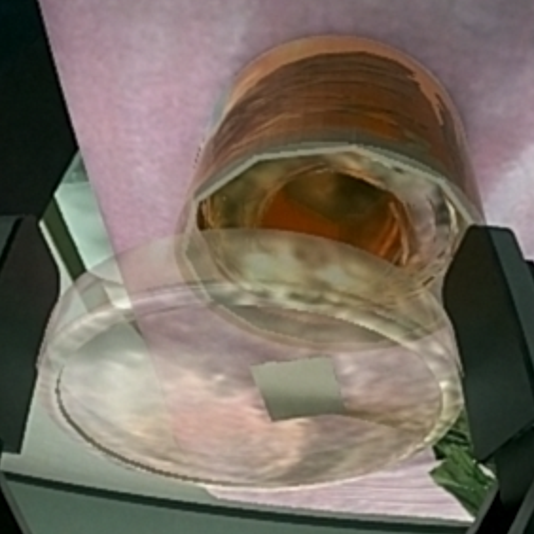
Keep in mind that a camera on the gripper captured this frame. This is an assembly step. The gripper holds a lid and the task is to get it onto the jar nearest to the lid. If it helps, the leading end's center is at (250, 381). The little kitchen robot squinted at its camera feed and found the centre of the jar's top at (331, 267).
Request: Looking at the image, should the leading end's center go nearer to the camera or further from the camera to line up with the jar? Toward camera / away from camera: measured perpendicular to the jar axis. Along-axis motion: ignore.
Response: further
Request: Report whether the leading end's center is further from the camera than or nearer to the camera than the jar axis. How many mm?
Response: 5.3 mm nearer
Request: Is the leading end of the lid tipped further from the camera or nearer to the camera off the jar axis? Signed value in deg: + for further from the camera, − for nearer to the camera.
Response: 4
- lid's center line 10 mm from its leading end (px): (248, 422)
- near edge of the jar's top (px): (352, 147)
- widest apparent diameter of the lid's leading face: 409 px
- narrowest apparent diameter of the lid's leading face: 227 px
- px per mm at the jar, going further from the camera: 2.4
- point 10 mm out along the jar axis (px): (330, 298)
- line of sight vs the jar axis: 50 deg
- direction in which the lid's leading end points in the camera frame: [0.01, -0.87, 0.50]
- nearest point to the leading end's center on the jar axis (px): (323, 399)
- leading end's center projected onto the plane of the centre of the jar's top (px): (269, 248)
